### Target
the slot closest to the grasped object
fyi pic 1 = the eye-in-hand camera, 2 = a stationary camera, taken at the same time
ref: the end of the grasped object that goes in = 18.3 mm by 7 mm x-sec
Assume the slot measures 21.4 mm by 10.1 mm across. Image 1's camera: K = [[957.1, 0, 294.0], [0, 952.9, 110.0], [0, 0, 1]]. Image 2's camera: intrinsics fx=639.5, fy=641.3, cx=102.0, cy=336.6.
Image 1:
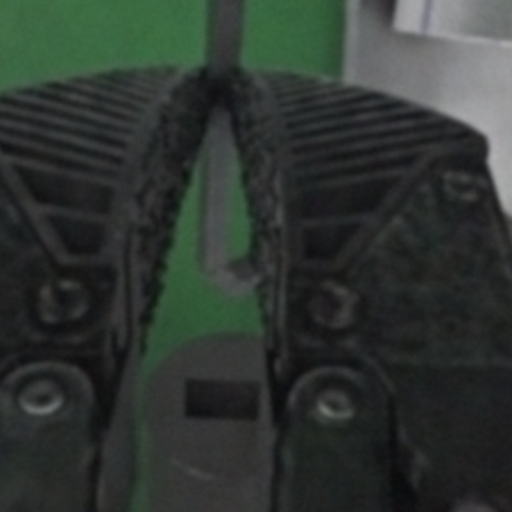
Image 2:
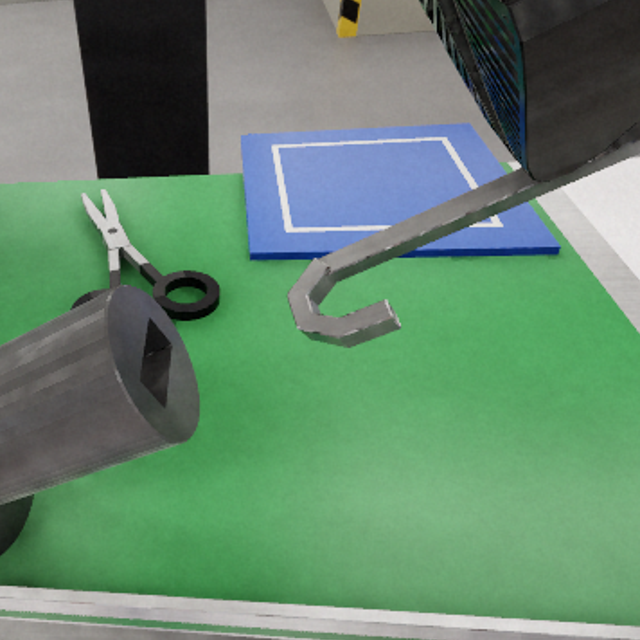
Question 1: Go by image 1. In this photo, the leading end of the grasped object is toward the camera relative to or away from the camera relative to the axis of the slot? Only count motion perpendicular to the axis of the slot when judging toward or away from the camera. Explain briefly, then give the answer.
Image 1: leading end at (242, 283), slot at (233, 399)
Image 2: leading end at (297, 317), slot at (157, 361)
Let g be the gap along the axis, d the offset away from image 1's camera, and s the offset to the right in image 1
s ≈ -0.3 mm
In image 1 it looks 22.2 mm out along the axis: 0.6 g + 0.8 d = 22.2
In image 2 it looks 30.1 mm out along the axis: 0.9 g + 0.24 d - 0.36 s = 30.1
Solving: g = 32.4 mm, d = 3.4 mm
Answer: Away
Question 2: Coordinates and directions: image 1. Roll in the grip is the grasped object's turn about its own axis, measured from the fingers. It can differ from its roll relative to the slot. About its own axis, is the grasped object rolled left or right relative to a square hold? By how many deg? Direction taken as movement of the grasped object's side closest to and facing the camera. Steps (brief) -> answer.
Across its leading end, its midline runs from (218, 290) to (265, 275)
Square in the fingers, that would run from (216, 281) to (268, 284)
So it's rolled about 26° right
Answer: Right, 26 degrees
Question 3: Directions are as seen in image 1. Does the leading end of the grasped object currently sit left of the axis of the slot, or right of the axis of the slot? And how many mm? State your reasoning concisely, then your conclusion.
Leading end at (242, 283), slot at (233, 399)
Gap along the axis ≈ 32.2 mm
Pushed straight in, it lands at (232, 385)
Its miss has a component of 1.6 px left
Scale that way ≈ 4.63 px/mm
Offset = 1.6 / 4.63 = 0.3 mm
Answer: Left, 0.3 mm
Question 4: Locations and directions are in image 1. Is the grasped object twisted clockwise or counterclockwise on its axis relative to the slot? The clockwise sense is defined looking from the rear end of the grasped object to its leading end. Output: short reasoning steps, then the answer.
Across its leading end, its midline runs from (218, 290) to (265, 275)
Matched to the slot, that would run from (216, 281) to (268, 284)
So it's rolled about 26° counterclockwise
Answer: Counterclockwise
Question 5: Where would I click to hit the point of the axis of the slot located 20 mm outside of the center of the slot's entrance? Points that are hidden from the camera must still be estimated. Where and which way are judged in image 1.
(238, 338)
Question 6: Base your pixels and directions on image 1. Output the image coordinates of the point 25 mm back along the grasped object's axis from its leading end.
(250, 187)
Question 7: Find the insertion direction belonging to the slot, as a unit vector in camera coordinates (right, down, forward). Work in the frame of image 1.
[-0.10, 0.80, 0.59]
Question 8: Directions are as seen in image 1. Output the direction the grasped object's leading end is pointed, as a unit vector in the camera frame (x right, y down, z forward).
[-0.09, 0.80, 0.59]
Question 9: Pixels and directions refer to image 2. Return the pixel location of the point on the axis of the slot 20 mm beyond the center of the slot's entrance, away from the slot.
(235, 328)
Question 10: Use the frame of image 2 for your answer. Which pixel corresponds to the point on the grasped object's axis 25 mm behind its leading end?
(423, 265)
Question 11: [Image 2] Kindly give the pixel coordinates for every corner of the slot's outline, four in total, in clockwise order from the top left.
(149, 316), (172, 344), (165, 409), (139, 380)
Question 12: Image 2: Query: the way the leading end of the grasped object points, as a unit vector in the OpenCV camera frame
[-0.79, 0.37, 0.48]
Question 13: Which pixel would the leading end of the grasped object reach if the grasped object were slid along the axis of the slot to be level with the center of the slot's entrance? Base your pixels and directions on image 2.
(165, 370)
